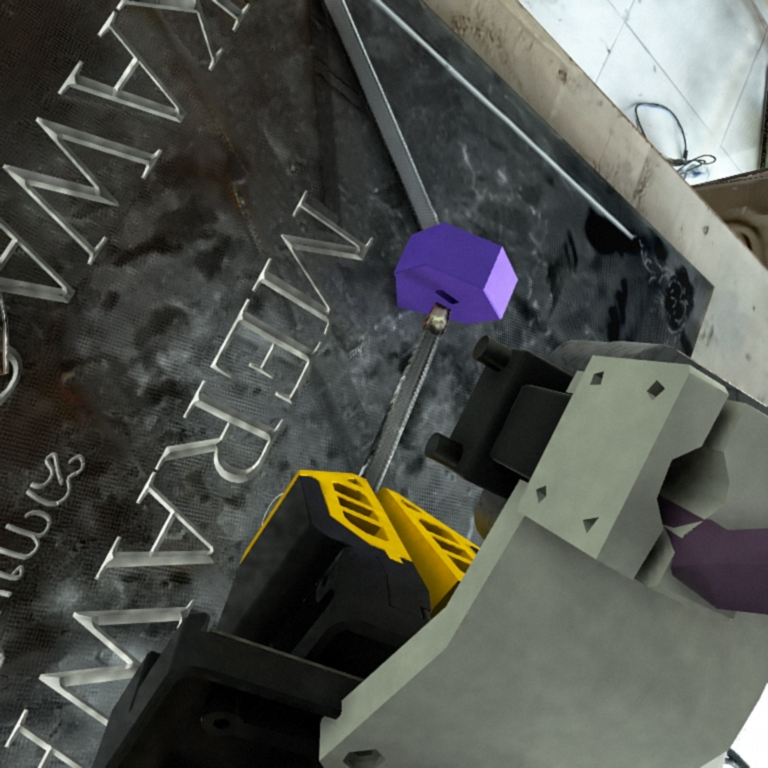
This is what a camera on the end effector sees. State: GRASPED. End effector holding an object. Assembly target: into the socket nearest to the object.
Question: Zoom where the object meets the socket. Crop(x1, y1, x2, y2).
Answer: crop(370, 270, 480, 380)
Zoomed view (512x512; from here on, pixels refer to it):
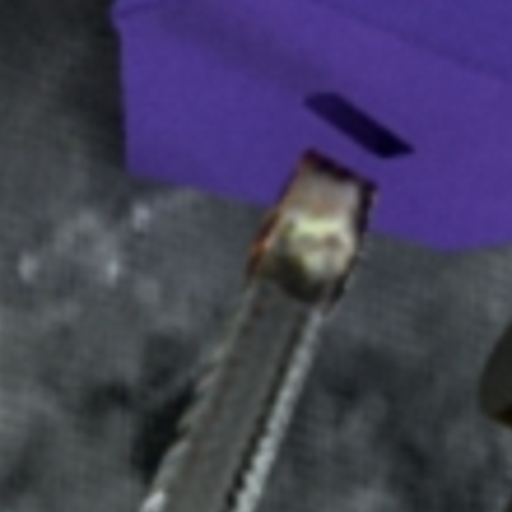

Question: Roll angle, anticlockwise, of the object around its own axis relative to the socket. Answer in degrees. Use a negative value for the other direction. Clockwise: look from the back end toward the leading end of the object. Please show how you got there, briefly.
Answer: Across its leading end, its midline runs from (306, 146) to (380, 188)
Matched to the socket, that would run from (310, 144) to (376, 189)
So it's rolled about 10° anticlockwise
Final answer: 10

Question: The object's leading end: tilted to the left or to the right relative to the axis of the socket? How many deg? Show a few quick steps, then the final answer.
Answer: Leading end at (343, 167)
20 mm back along its center line: (241, 407)
If it were straight, that would be at (238, 405)
The difference has a component of 3.8 px to the right
At about 13.82 px/mm, that's 3.8 / 13.82 = 0.3 mm
Its back end leans asin(0.3 / 20) = 1° that way, so its leading end points to the left
Final answer: Left, 1 degree

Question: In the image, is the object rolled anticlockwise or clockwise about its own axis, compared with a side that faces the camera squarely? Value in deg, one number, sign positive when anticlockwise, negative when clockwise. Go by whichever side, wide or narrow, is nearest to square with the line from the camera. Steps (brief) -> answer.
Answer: Across its leading end, its midline runs from (306, 146) to (380, 188)
Square to the camera, that would run from (302, 150) to (384, 184)
So it's rolled about 19° clockwise
Final answer: -19

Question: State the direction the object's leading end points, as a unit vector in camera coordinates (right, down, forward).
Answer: [0.39, -0.90, 0.21]

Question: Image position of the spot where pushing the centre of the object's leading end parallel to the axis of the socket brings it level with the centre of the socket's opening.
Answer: (367, 113)
